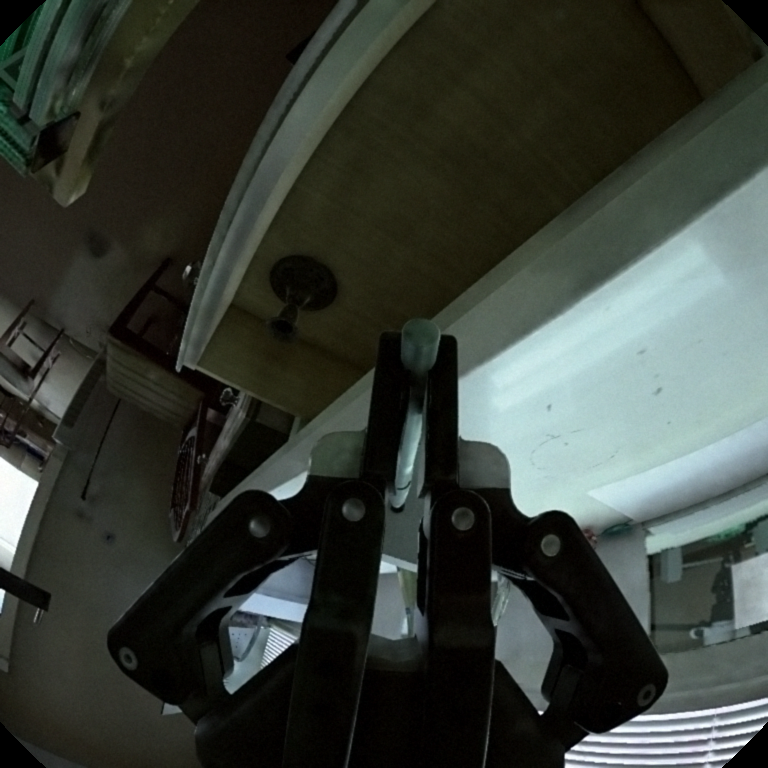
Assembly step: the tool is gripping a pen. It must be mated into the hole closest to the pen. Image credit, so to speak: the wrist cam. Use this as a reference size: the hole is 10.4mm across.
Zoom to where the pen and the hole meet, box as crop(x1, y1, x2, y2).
crop(330, 450, 430, 550)
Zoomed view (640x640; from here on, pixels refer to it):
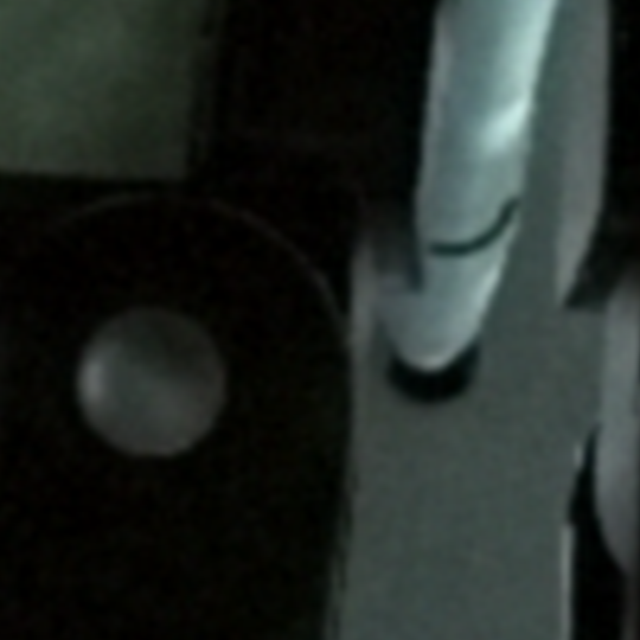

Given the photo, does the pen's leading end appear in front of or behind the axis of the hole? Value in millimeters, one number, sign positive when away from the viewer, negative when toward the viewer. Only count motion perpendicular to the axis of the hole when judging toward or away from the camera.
-2.9

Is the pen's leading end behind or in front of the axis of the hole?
In front

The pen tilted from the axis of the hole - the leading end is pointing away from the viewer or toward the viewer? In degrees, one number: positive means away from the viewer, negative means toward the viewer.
4.2

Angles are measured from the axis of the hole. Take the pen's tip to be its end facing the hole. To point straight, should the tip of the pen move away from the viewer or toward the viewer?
toward

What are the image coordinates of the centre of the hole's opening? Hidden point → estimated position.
[429, 356]

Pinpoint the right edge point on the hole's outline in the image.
[479, 364]

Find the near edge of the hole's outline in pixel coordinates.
[421, 403]

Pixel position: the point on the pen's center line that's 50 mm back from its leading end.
[449, 193]

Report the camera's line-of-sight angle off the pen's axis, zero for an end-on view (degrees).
12.9°

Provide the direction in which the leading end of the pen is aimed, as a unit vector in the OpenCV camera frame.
[0.00, 0.53, 0.85]

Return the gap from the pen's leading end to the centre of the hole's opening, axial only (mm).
15.5 mm

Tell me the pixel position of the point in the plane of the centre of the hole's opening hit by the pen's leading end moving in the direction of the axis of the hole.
[419, 381]

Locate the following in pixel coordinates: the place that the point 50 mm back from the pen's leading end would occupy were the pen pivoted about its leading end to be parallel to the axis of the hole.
[458, 148]
